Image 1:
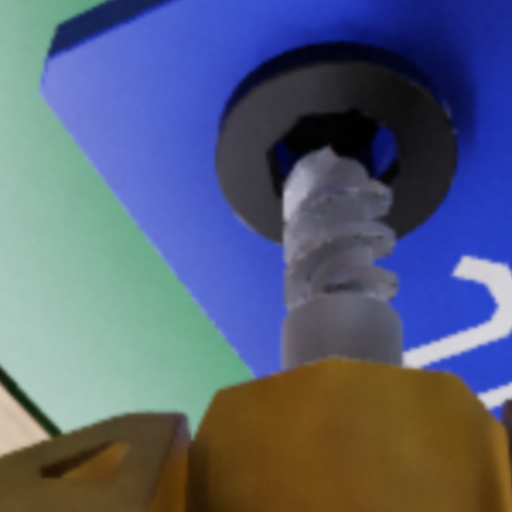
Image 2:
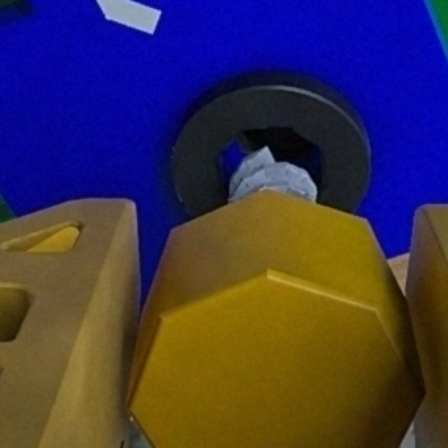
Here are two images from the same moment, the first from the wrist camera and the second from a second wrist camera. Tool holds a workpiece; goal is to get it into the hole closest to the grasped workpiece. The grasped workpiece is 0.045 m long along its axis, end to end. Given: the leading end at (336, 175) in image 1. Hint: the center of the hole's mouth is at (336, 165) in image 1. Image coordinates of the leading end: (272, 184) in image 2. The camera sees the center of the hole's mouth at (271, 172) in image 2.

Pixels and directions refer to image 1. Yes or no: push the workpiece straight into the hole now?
No. Tilt the workpiece's back end 11 deg nearer to the camera, pivoting on its leading end. Then push it straight in.
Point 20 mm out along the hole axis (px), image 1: (345, 307)
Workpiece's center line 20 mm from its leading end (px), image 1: (342, 351)
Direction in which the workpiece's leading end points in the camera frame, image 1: [0.00, -0.68, 0.73]
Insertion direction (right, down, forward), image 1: [0.00, -0.53, 0.85]
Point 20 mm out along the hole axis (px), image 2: (269, 281)
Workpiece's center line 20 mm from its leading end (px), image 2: (273, 265)
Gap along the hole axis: 2.0 mm
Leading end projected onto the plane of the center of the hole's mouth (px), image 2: (272, 174)
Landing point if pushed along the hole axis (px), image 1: (335, 163)
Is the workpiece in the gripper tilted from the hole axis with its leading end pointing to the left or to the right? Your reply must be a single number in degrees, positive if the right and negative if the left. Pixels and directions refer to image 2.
-1
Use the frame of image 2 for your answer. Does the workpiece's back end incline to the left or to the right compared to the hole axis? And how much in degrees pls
Right, 1 deg
